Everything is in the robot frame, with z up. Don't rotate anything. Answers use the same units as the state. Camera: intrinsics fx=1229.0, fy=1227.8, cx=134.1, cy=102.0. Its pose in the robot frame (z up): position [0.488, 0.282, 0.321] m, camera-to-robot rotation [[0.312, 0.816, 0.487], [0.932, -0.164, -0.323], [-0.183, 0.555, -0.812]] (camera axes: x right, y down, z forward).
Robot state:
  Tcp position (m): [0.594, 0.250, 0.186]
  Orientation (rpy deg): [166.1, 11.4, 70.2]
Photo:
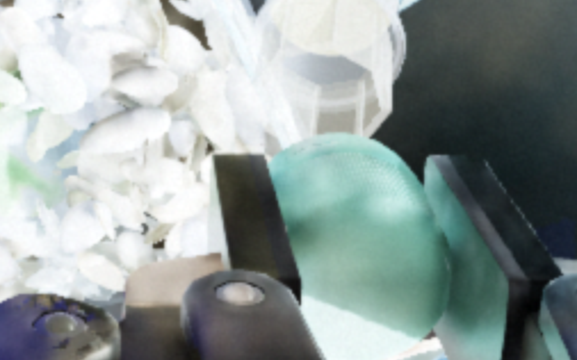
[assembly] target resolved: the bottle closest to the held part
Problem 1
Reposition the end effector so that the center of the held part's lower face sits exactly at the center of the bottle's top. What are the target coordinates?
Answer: [0.584, 0.250, 0.171]
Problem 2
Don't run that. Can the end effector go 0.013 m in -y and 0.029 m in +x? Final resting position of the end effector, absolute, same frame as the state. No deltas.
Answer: [0.623, 0.237, 0.186]
